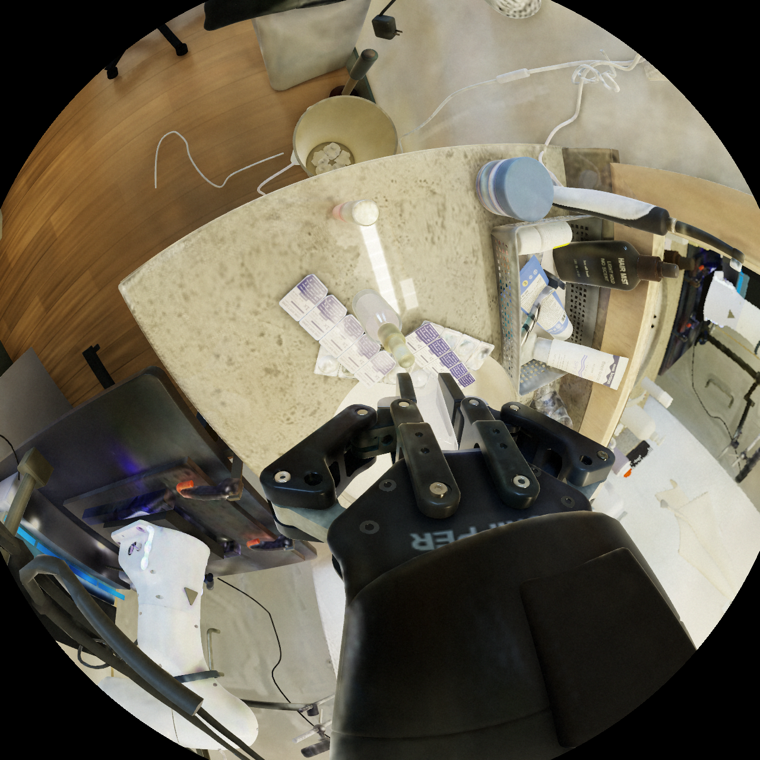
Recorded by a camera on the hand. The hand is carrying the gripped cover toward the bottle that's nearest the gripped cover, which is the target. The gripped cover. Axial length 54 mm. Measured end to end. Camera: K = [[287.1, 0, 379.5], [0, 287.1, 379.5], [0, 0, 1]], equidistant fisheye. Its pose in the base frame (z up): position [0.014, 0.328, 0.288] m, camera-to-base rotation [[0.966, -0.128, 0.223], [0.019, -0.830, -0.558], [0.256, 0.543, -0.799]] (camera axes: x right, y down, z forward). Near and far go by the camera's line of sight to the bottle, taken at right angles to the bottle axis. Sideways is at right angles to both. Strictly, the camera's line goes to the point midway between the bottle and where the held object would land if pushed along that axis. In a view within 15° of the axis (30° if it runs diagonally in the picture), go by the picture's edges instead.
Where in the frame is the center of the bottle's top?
(407, 361)
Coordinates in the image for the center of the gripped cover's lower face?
(420, 383)
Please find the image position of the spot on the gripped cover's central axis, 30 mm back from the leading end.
(429, 417)
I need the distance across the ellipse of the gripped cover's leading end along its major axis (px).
35 px
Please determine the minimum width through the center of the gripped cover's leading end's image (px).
27 px
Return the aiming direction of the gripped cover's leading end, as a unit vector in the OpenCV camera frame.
[-0.05, -0.60, 0.80]
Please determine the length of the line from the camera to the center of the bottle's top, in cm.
20.0 cm
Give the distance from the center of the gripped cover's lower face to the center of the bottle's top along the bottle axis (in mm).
29.9 mm
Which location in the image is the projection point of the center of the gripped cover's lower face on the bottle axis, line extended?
(423, 385)
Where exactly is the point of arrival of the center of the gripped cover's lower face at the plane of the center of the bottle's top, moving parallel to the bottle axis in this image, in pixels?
(404, 359)
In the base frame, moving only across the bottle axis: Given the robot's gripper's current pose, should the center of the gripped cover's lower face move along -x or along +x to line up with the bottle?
+x
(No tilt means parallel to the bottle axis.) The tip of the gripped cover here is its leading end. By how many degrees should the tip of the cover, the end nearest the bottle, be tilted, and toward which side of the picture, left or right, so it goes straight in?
12° to the left
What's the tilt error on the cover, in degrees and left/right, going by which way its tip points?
12° right
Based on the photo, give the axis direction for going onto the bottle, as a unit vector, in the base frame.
[0.00, 0.00, -1.00]
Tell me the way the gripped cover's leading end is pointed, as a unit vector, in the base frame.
[0.21, 0.05, -0.98]
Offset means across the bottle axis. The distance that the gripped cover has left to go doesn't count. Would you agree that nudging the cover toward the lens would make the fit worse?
Yes
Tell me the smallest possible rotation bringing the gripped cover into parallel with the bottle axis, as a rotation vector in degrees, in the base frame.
[-3, 12, 0]
